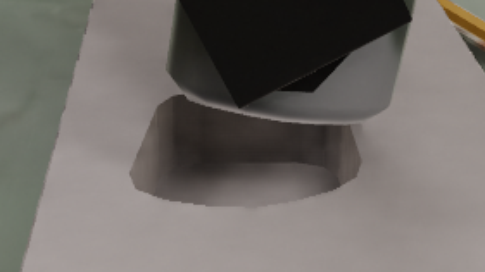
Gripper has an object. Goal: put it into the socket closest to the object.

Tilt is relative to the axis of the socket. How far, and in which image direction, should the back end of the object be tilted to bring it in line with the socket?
8.1° to the left

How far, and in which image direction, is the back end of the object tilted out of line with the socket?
8.1° to the right

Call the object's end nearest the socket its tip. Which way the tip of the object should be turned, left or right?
It should be turned to the right.

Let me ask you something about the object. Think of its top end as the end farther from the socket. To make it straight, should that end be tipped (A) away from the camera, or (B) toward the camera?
B

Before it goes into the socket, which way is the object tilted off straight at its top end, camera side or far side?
Far side

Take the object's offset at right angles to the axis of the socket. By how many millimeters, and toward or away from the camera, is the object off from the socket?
2.1 mm toward the camera.

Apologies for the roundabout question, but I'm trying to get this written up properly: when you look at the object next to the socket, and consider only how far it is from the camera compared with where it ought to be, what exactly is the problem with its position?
It's too close to the camera

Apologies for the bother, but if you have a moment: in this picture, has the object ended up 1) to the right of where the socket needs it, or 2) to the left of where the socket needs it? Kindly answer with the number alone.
1
